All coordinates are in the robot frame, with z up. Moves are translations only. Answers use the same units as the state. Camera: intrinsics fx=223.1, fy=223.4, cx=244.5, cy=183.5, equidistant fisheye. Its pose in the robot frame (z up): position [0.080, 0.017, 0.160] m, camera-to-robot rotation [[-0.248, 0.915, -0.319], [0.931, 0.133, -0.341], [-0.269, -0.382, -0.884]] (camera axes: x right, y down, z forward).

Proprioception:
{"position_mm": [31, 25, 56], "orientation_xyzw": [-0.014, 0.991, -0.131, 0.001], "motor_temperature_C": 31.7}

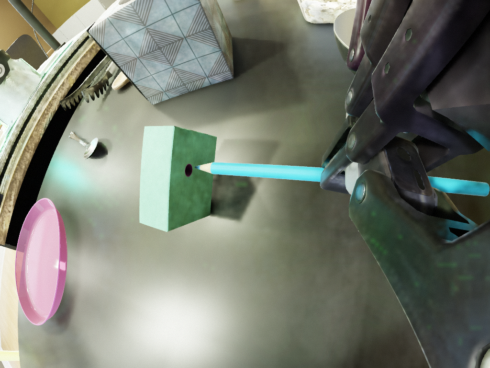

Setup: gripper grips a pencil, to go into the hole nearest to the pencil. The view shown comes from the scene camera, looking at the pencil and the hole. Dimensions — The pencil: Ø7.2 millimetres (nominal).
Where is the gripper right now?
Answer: [31, 25, 56]
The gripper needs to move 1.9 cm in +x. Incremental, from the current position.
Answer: [19, 0, 0]
